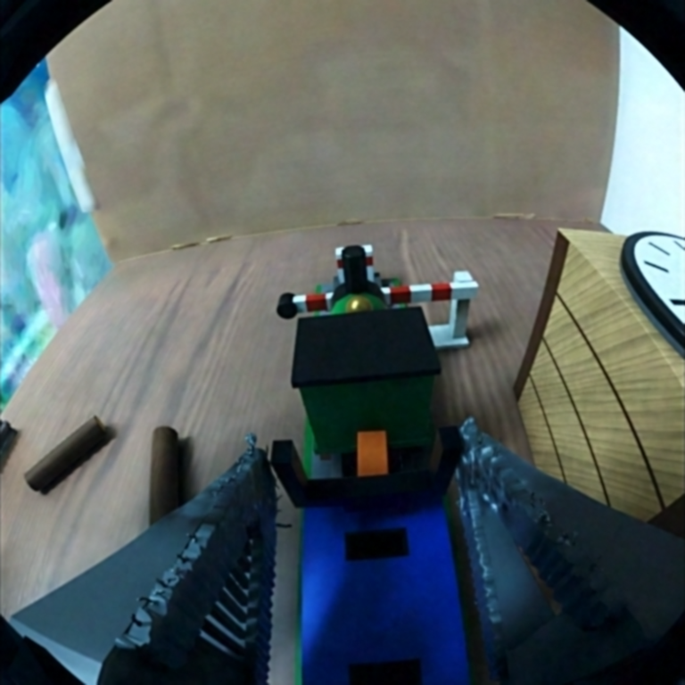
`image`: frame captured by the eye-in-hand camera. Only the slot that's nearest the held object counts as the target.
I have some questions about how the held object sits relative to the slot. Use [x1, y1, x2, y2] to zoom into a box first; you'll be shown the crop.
[310, 410, 510, 610]
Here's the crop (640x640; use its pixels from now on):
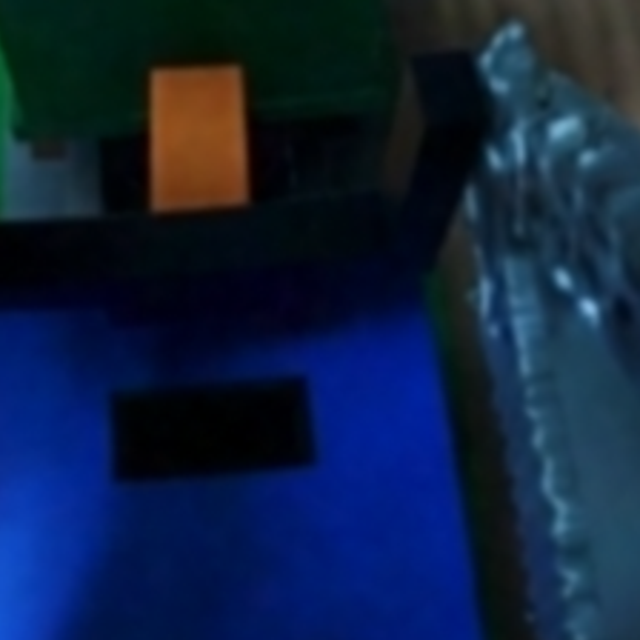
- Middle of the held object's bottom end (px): (193, 299)
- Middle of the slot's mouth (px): (211, 429)
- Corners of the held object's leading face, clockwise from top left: (110, 278), (271, 264), (278, 320), (112, 333)
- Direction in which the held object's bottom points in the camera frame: [0.10, 0.75, 0.65]
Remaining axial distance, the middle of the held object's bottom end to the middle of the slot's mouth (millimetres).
Can't tell exactly from nearly end-on: about 1 to 16 mm. A look from the side would help.
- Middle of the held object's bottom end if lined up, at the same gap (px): (210, 415)
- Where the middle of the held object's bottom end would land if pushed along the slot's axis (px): (195, 319)
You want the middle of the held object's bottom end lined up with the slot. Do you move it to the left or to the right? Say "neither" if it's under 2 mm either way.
neither
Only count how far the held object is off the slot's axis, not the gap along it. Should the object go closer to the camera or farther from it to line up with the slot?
Closer
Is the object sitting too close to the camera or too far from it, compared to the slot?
Too far
